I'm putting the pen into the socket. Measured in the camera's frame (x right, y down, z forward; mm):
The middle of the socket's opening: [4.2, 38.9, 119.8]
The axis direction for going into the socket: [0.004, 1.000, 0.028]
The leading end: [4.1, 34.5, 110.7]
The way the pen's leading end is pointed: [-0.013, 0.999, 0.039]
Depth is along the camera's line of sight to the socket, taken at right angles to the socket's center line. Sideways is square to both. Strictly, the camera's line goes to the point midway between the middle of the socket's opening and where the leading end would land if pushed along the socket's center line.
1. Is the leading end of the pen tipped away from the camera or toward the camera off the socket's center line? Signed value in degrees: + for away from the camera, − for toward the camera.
0.6
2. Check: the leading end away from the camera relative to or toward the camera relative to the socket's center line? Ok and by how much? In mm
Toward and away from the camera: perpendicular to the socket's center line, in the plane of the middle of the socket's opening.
toward, 9 mm
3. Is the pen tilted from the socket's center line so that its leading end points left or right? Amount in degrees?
left, 1.0°
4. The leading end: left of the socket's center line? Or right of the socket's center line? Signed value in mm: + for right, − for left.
0
